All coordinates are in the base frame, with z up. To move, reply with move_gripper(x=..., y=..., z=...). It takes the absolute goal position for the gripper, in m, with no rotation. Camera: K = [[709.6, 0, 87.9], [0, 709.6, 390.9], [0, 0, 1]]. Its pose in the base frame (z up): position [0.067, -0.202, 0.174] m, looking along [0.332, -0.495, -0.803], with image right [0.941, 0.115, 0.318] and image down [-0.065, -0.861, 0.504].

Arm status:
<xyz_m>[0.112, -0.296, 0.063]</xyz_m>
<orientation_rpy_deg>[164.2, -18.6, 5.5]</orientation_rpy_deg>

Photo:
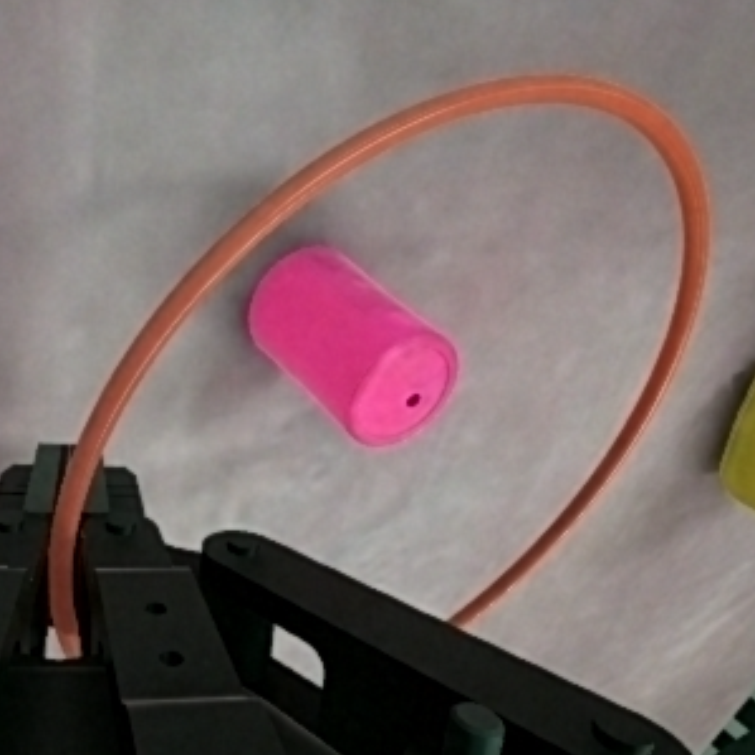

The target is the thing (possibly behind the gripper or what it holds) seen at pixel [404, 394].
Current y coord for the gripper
-0.296
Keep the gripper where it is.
move_gripper(x=0.112, y=-0.296, z=0.063)
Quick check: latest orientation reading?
[164.2, -18.6, 5.5]
